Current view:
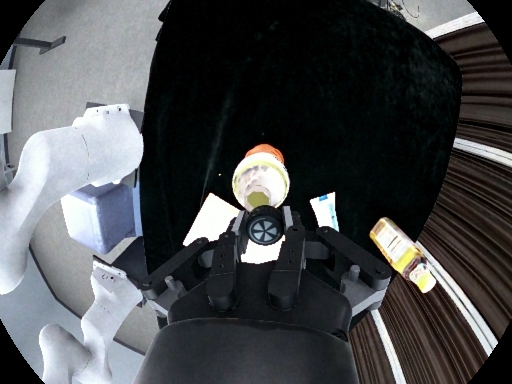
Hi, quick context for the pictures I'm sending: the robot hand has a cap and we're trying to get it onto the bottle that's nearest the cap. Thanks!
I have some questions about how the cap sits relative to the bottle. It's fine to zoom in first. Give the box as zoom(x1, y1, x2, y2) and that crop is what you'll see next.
zoom(230, 160, 330, 260)
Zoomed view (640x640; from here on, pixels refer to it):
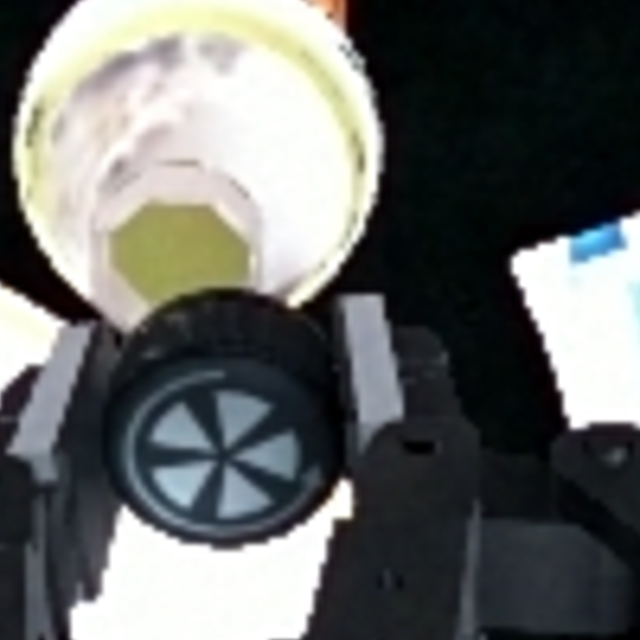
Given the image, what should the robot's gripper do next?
Tilt the cap's tail end 2 deg nearer to the camera, pivoting on its leading end. Move the cap 8.7 mm to the left and 11.6 mm nearer to the camera. Then guide it straight on.
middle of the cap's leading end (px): (227, 391)
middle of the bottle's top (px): (176, 274)
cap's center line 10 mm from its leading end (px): (225, 430)
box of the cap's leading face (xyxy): [111, 287, 343, 487]
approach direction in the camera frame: [0.07, -0.34, 0.94]
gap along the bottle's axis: 11.1 mm
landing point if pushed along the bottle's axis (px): (229, 355)
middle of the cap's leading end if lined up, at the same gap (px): (170, 307)
